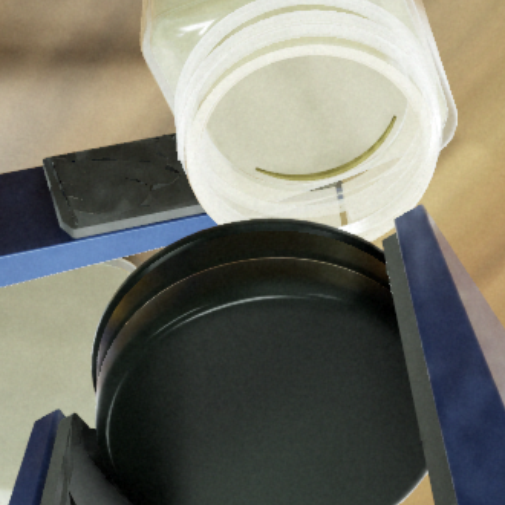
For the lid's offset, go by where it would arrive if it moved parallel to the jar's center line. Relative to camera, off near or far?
Far
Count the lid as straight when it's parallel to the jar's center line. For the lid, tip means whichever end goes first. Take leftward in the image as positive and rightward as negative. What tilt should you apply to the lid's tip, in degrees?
-2°
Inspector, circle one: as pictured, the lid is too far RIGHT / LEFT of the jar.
Left
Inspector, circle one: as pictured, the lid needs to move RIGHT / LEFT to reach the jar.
Right
